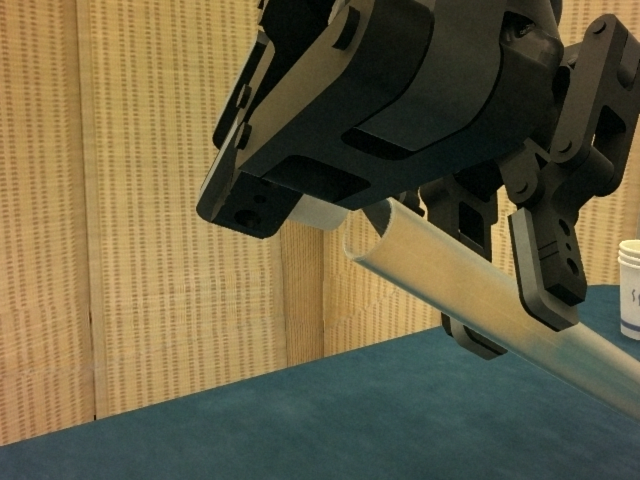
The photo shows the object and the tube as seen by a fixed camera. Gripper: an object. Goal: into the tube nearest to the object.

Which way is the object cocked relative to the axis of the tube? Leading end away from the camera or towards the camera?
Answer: towards

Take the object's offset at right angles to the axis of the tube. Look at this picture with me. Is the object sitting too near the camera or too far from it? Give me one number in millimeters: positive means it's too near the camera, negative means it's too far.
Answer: -8.9 mm

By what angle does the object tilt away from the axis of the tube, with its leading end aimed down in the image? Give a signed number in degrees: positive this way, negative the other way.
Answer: -7.1

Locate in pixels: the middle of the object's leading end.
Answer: [340, 207]

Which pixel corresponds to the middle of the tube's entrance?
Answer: [366, 225]

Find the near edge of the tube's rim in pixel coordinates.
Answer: [381, 235]

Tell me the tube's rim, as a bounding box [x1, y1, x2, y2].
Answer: [344, 196, 389, 255]

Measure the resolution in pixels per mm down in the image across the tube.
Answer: 3.6

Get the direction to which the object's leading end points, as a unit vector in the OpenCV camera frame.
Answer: [0.86, 0.36, 0.37]

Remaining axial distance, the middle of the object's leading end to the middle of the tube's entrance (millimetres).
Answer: 5.2 mm

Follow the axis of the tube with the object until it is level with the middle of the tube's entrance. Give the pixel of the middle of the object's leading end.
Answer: [353, 215]
